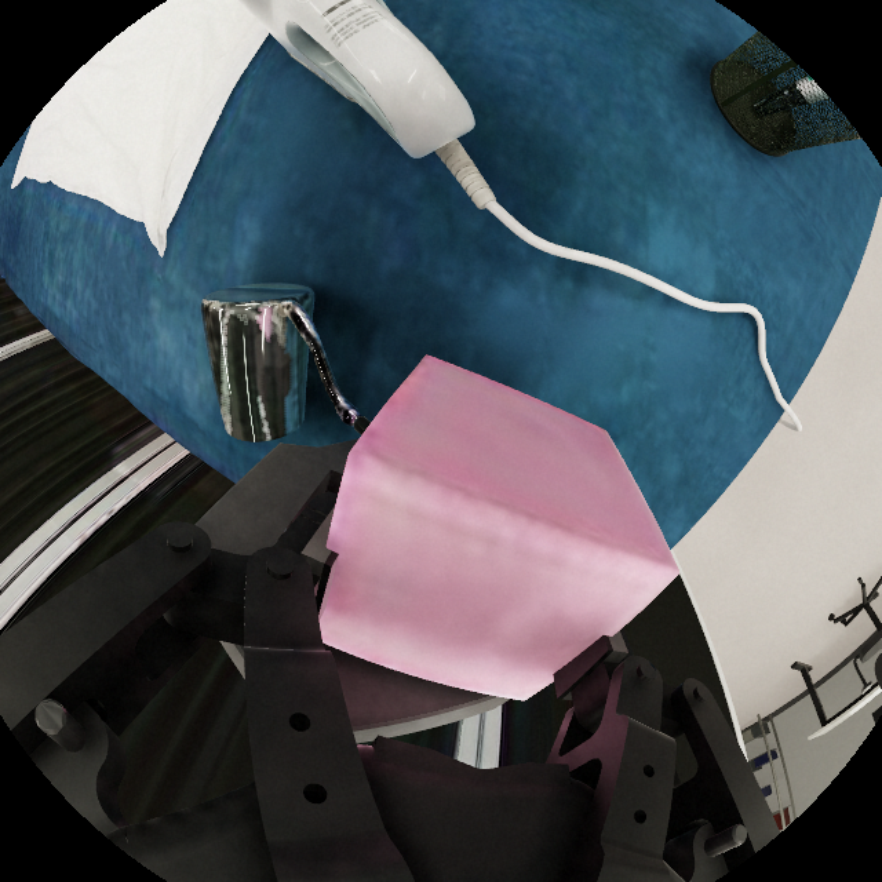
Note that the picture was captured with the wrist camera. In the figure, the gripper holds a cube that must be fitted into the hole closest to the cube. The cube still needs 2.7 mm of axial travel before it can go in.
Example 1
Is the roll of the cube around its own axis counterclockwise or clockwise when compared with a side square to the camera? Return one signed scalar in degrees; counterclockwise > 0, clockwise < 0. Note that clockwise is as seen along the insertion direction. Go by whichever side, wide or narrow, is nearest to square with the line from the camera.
+17

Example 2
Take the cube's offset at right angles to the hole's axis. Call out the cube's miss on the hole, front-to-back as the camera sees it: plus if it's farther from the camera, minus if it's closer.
-9.2 mm

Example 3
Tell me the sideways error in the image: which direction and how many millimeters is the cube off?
Right, 26.8 mm

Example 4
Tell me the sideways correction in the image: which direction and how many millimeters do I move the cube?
Left, 26.8 mm
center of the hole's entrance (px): (379,550)
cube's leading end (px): (438,594)
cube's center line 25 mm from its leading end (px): (465,551)
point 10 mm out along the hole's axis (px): (385,533)
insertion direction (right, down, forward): [-0.35, 0.81, 0.47]
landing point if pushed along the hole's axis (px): (435,598)
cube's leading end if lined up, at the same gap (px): (381,546)
